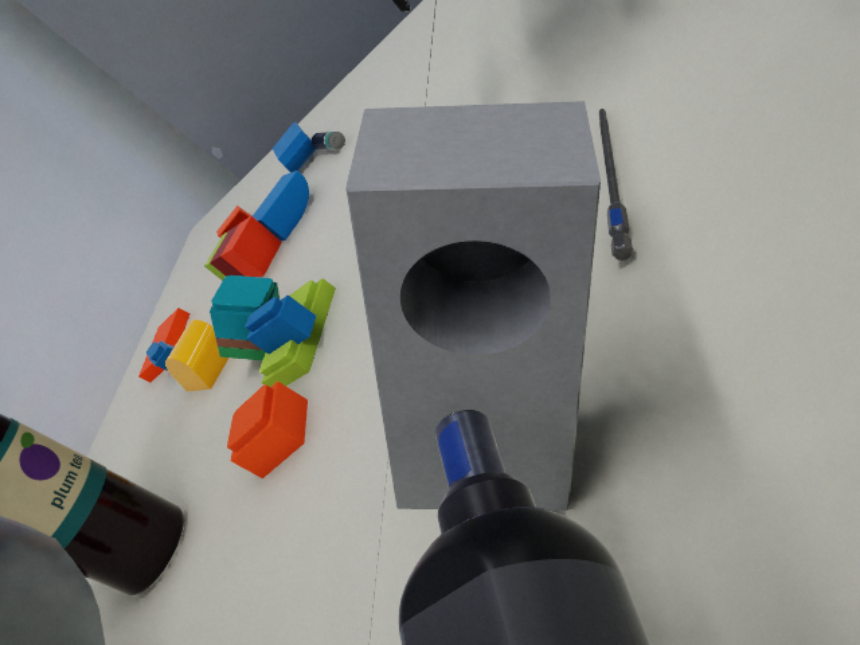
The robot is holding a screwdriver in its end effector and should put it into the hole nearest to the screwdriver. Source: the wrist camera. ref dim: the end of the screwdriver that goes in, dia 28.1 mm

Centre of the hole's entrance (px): [474, 301]
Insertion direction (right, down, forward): [0.05, -0.68, 0.74]

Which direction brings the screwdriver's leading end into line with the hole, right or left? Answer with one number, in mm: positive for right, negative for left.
2.1

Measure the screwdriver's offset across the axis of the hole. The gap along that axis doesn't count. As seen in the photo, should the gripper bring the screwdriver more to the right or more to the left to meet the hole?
It should bring it more to the right.
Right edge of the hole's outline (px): [550, 303]
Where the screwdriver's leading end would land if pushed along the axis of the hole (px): [465, 302]
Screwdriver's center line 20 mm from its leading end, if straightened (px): [459, 520]
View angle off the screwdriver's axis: 55.5 degrees
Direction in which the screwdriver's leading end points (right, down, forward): [-0.20, -0.71, 0.67]

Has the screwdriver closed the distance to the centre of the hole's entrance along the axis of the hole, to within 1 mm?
No
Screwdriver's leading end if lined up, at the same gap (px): [473, 426]
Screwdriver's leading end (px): [461, 426]

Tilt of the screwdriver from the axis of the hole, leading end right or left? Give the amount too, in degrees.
14.5 degrees left
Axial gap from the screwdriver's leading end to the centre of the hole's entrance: 34.9 mm
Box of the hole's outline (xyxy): [400, 240, 550, 354]

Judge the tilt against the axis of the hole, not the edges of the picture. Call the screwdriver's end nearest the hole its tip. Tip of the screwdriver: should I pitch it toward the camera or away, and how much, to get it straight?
Away, 4.2°

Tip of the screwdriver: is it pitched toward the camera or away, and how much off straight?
Toward, 4.2°
